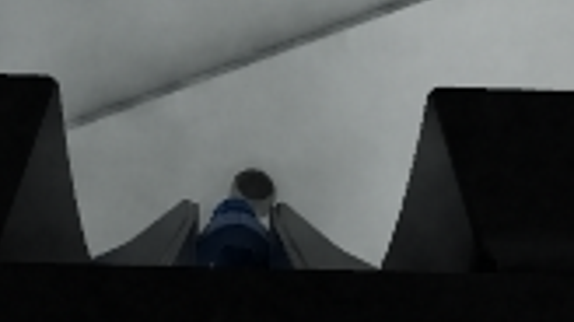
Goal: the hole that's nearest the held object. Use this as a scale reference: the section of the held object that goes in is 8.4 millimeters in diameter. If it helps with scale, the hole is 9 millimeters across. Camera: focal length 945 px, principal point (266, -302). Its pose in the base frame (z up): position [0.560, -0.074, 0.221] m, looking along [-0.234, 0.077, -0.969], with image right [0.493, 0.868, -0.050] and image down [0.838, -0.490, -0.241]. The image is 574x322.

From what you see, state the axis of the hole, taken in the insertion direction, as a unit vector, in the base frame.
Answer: [0.00, 0.00, -1.00]
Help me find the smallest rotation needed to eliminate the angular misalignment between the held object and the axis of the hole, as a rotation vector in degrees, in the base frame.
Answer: [5, 1, 0]
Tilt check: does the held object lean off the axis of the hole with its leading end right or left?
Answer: Left
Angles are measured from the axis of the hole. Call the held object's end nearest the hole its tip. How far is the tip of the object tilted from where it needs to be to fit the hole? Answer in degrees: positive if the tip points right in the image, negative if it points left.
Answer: -4°
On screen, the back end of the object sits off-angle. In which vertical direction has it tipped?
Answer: Up
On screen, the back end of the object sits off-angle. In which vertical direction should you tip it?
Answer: Down
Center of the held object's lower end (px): (233, 222)
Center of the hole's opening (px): (252, 195)
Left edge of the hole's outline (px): (228, 194)
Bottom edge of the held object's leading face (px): (233, 249)
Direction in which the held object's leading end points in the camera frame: [-0.02, 0.29, 0.96]
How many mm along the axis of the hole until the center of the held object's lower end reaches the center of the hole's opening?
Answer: Can't tell exactly when looking along the axis: probably 1 to 23 mm. A side view would help.
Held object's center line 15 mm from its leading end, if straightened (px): (226, 250)
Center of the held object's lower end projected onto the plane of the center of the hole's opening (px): (241, 196)
